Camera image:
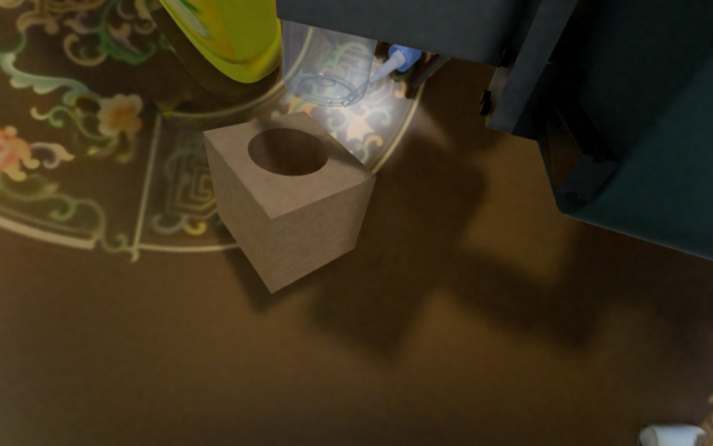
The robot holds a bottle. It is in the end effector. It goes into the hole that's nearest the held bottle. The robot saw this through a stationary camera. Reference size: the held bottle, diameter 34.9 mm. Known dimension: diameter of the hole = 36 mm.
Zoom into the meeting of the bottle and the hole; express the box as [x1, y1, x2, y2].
[200, 10, 410, 220]
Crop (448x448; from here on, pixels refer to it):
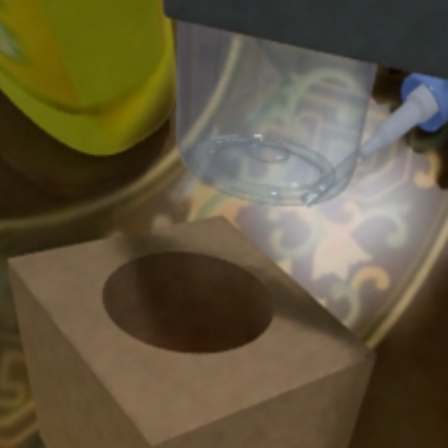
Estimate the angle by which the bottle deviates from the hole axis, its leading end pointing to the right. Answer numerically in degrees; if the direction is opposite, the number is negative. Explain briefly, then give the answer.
Leading end at (265, 170)
20 mm back along its center line: (278, 57)
If it were straight, that would be at (279, 59)
The difference has a component of 1.3 px to the left
At about 5.73 px/mm, that's 1.3 / 5.73 = 0.2 mm
Its rear end leans asin(0.2 / 20) = 1° that way, so its leading end points to the right
Final answer: 1
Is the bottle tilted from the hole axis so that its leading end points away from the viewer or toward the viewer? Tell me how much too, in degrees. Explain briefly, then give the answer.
Leading end at (265, 170)
20 mm back along its center line: (278, 57)
If it were straight, that would be at (279, 59)
The difference has a component of 2.2 px away from the viewer
At about 1.96 px/mm, that's 2.2 / 1.96 = 1.1 mm
Its rear end leans asin(1.1 / 20) = 3° that way, so its leading end points toward the viewer
Final answer: toward, 3 deg
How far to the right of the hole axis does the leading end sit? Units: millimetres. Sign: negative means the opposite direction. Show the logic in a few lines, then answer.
Leading end at (265, 170), hole at (190, 298)
Gap along the axis ≈ 26.2 mm
Pushed straight in, it lands at (251, 283)
Its miss has a component of 59.6 px to the right
Scale that way ≈ 4.6 px/mm
Offset = 59.6 / 4.6 = 13.0 mm
Final answer: 13.0
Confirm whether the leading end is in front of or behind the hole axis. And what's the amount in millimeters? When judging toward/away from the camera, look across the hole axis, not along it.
behind, 8.9 mm
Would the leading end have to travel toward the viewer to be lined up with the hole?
yes
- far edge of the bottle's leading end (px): (265, 139)
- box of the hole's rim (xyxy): [101, 251, 273, 353]
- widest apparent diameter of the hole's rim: 173 px
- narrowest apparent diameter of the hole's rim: 100 px
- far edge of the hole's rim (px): (197, 253)
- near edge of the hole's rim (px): (183, 353)
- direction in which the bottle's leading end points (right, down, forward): [-0.18, 0.70, 0.69]
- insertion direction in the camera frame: [-0.20, 0.66, 0.73]
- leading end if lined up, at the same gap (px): (195, 181)
